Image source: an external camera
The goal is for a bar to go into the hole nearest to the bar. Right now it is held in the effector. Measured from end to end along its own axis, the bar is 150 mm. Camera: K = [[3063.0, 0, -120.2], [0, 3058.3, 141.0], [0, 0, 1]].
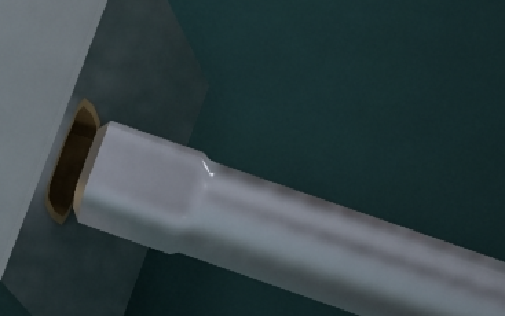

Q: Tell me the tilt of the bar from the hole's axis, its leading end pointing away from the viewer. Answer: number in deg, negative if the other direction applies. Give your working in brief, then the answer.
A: If it were straight, the bar would be seen about 75° from end-on
It's seen about 86° from end-on
Its rear end leans 86 - 75 = 11° away from the viewer, so its leading end points toward the viewer
So: -11

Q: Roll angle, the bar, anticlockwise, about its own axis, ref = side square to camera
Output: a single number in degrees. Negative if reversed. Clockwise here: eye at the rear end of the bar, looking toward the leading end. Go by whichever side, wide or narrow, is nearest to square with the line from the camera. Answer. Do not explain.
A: -17

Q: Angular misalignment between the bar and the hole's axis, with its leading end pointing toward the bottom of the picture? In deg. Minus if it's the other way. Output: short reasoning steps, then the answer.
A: Leading end at x=85, y=168
30 mm back along its center line: x=362, y=264
If it were straight, that would be at x=361, y=257
The difference has a component of 6.9 px toward the bottom of the picture
At about 9.86 px/mm, that's 6.9 / 9.86 = 0.7 mm
Its rear end leans asin(0.7 / 30) = 1° that way, so its leading end points toward the top of the picture
So: -1

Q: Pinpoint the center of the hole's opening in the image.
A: x=72, y=161

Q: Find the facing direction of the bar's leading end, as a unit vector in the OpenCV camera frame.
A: [-0.94, -0.33, 0.13]

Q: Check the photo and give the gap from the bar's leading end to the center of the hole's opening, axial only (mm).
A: 1.4

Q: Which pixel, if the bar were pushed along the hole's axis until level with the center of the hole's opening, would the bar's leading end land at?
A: x=72, y=164

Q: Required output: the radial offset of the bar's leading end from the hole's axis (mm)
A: 0.5
